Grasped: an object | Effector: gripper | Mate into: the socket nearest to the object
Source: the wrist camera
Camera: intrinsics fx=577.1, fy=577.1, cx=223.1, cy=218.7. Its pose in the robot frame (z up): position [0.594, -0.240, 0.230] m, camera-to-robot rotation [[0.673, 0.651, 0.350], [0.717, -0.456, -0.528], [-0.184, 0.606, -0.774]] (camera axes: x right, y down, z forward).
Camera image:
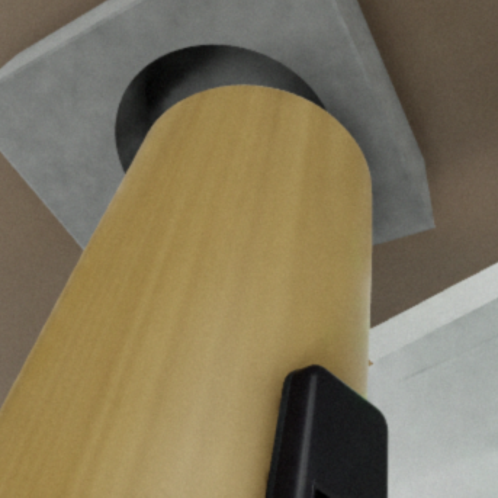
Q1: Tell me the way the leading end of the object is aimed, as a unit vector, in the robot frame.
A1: [-0.04, 0.04, -1.00]

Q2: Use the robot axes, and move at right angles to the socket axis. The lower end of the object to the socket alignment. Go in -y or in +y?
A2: -y

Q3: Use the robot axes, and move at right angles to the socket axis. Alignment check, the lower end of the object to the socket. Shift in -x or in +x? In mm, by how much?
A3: 10.9 mm -x

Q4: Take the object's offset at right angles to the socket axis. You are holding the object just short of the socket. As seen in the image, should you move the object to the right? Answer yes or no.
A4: No

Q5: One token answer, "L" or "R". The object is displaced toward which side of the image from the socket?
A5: R

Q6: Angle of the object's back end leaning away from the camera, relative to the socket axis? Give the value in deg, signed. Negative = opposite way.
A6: 3

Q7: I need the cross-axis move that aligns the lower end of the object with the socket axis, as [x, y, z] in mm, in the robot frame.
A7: [-10.9, -8.2, 0.0]
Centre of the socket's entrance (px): (222, 155)
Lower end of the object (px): (252, 186)
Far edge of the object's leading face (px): (227, 261)
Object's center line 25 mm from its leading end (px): (240, 234)
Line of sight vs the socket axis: 33°
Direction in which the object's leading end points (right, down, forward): [0.19, -0.65, 0.74]
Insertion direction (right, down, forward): [0.18, -0.61, 0.77]
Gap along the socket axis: 14.9 mm
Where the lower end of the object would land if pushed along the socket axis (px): (258, 163)
